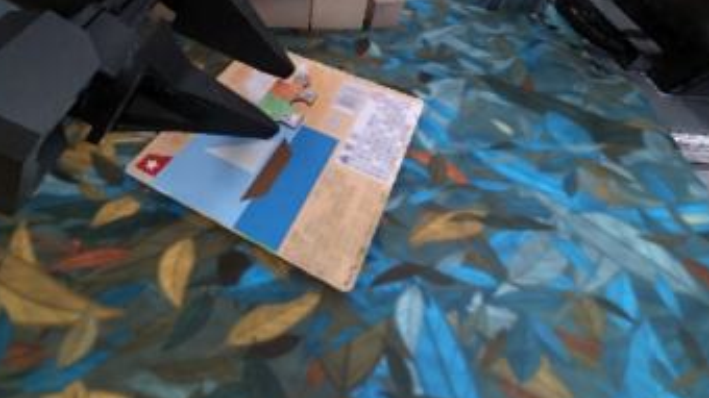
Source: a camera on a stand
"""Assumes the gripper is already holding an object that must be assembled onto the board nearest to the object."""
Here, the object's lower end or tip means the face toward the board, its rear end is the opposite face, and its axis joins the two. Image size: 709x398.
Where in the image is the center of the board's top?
(289, 132)

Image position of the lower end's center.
(285, 105)

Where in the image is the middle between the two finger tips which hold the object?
(283, 100)

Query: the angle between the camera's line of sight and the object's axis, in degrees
43°

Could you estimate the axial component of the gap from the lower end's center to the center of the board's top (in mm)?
33 mm

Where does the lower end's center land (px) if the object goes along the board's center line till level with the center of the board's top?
(286, 139)

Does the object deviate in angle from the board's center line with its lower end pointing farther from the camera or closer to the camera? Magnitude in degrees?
closer, 1°

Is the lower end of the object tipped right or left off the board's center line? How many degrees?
right, 2°

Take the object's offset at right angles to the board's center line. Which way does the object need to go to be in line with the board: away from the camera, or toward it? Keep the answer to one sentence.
It needs to go away from the camera.

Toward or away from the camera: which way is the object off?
Toward the camera

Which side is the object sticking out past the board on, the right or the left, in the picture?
left

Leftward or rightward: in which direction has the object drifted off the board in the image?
Leftward
